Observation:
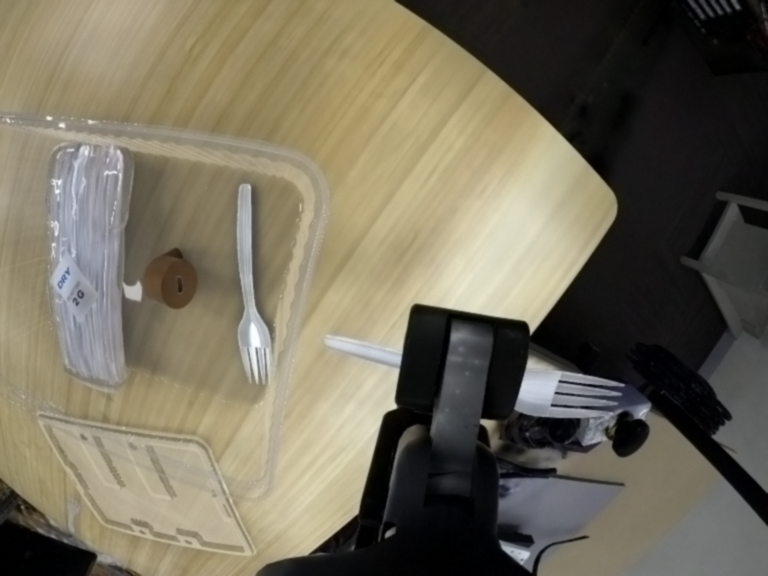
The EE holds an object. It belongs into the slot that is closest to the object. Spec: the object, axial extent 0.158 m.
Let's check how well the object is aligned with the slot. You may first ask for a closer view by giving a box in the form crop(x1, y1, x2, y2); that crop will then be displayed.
crop(100, 170, 420, 490)
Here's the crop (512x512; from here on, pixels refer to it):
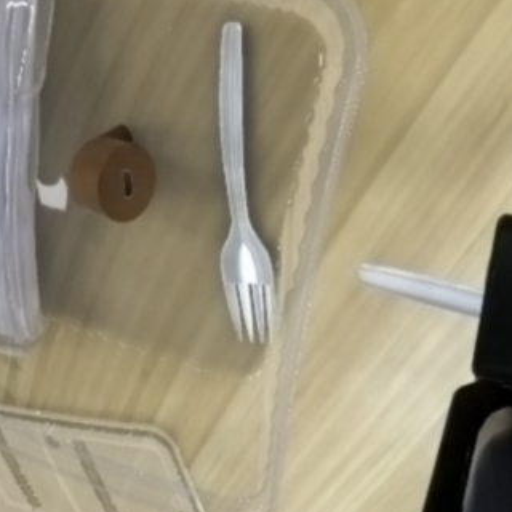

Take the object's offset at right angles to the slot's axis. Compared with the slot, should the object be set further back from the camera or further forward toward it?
Further forward

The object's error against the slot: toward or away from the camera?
Away

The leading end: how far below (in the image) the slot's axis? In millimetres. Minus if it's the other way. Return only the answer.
8

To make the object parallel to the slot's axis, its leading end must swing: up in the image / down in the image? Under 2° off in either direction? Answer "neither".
neither
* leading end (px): (358, 272)
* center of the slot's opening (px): (128, 183)
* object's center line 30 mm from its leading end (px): (441, 292)
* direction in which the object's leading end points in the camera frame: [-0.94, -0.16, 0.29]
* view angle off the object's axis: 65.4°
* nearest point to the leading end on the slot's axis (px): (353, 245)
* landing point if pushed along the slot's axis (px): (137, 207)
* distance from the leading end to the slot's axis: 13 mm
